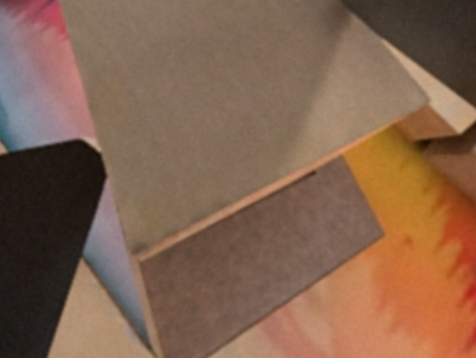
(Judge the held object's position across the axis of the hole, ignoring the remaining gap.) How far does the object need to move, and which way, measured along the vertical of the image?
3.8 mm toward the top

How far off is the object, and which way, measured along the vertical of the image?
3.8 mm toward the bottom

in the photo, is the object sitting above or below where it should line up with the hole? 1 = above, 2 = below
2

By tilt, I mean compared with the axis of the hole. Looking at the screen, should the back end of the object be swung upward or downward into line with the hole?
downward

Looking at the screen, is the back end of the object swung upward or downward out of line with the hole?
upward

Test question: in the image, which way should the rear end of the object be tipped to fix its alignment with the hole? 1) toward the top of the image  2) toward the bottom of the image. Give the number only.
2

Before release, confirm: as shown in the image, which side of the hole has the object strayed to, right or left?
Left

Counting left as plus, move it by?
-12.5 mm

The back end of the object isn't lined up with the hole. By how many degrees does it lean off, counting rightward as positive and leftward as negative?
-7°

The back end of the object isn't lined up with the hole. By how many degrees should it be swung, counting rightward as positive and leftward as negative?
+7°
